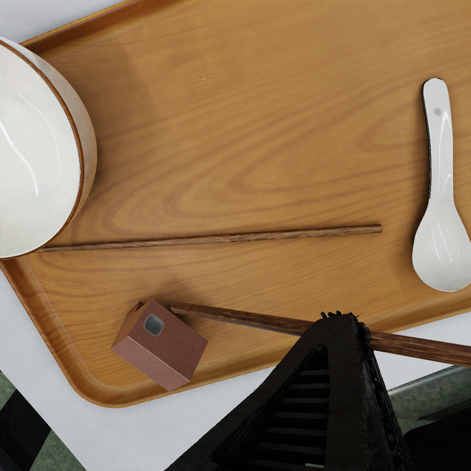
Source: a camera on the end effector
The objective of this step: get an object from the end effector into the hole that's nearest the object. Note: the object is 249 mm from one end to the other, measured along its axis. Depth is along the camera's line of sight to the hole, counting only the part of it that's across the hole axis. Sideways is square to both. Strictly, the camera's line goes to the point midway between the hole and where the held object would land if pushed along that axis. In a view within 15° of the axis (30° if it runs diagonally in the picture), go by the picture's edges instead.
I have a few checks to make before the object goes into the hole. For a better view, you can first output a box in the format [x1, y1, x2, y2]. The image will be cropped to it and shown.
[120, 260, 220, 360]
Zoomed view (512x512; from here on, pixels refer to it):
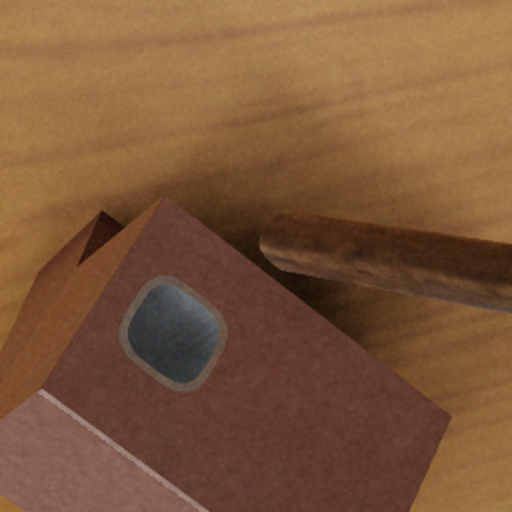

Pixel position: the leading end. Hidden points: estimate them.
(282, 239)

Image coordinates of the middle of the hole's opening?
(174, 333)

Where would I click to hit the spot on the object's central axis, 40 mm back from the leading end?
(470, 271)

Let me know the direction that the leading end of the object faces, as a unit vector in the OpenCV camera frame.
[-0.59, 0.06, 0.80]

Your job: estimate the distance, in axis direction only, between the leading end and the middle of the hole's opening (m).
0.031 m

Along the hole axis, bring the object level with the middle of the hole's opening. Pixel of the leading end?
(158, 330)

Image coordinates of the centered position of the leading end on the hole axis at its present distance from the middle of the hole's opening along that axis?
(298, 242)

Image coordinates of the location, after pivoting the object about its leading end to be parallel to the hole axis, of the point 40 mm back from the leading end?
(473, 98)

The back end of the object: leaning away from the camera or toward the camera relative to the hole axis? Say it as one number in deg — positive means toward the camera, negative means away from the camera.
16

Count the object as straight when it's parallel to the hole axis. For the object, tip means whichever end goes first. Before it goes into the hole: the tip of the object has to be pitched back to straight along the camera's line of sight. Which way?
Toward the lens

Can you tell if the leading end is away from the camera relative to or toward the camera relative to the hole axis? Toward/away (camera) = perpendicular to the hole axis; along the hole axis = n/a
toward

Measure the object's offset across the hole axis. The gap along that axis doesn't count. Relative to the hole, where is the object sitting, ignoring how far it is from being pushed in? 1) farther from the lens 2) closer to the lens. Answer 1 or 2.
2

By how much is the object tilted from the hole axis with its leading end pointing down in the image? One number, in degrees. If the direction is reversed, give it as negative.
-20

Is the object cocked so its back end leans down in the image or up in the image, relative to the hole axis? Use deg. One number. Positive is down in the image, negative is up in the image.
20
